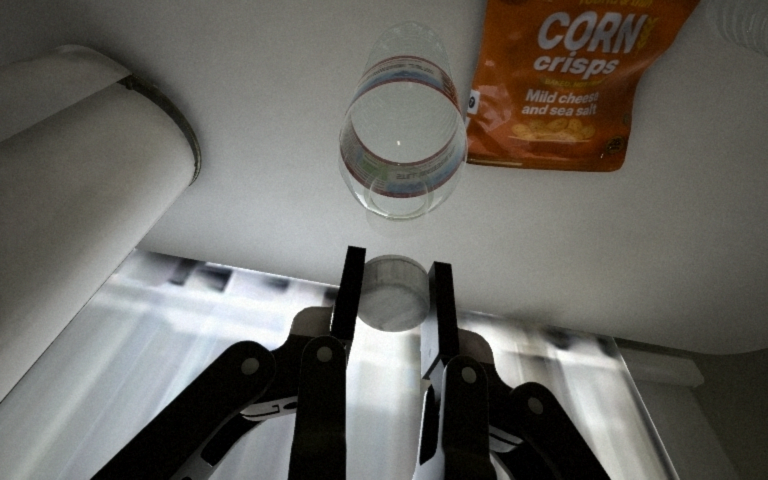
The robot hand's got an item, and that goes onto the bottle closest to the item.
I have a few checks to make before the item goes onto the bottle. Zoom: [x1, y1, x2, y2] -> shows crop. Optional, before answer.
[270, 80, 550, 360]
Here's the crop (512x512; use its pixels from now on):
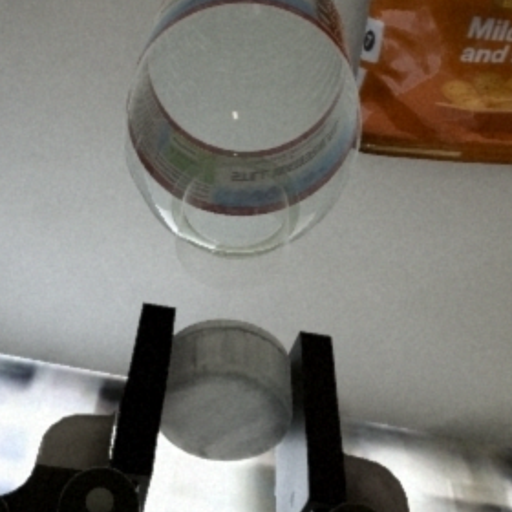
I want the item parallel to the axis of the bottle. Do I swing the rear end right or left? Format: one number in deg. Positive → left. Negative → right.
1
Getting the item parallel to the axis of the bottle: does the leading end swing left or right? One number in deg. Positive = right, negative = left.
1
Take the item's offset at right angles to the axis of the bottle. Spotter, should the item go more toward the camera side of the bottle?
Yes
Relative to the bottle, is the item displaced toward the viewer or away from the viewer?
Away from the viewer
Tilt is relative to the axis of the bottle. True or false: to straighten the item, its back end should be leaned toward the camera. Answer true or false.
false
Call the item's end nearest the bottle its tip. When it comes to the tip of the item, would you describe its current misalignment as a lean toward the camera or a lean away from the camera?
Away
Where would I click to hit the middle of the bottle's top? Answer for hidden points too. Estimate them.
x=235, y=211
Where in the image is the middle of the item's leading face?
x=224, y=368
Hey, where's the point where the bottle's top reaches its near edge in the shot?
x=238, y=155
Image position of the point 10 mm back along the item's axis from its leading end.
x=223, y=404
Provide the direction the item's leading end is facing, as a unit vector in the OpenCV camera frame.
[0.05, -0.62, 0.79]
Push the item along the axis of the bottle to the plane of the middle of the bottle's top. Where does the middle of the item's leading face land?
x=231, y=273
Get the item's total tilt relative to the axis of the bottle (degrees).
6°
